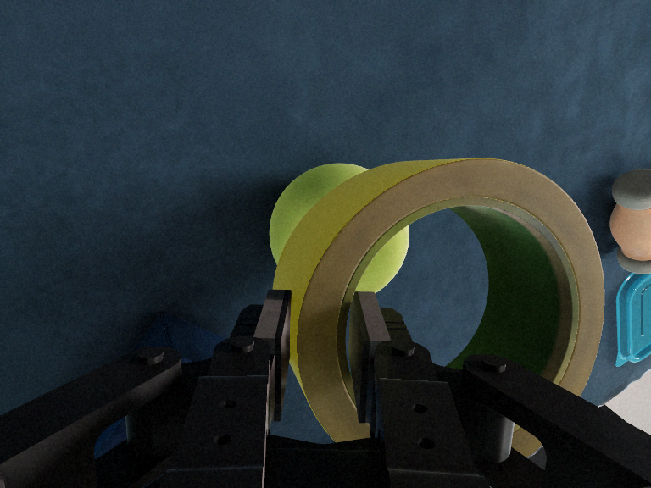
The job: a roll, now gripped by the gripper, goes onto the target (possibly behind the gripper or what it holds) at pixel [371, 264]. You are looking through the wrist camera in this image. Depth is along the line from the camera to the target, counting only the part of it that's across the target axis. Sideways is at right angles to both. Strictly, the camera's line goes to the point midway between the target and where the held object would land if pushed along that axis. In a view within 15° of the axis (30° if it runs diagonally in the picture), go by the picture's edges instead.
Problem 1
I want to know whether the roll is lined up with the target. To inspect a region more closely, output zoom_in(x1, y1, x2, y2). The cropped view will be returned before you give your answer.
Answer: zoom_in(301, 120, 651, 470)
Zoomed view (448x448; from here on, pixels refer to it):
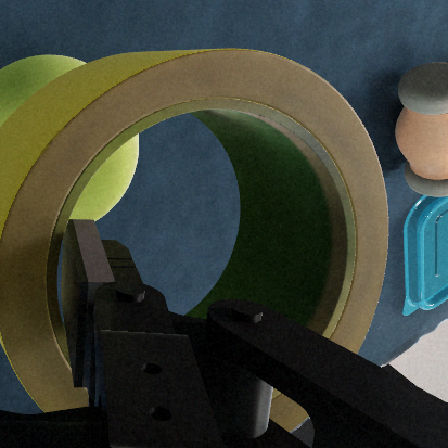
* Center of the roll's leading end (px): (130, 219)
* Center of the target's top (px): (90, 185)
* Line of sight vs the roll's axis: 26°
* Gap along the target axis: 17.7 mm
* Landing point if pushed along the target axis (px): (102, 192)
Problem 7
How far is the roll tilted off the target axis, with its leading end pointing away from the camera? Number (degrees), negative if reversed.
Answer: 20
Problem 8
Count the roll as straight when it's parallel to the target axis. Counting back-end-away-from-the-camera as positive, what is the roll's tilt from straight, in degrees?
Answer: -20 degrees
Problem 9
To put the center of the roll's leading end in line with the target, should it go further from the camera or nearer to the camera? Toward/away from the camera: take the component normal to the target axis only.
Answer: Nearer
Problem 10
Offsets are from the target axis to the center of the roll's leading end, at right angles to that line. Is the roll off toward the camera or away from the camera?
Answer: away from the camera
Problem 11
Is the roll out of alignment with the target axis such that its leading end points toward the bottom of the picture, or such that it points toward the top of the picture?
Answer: Down
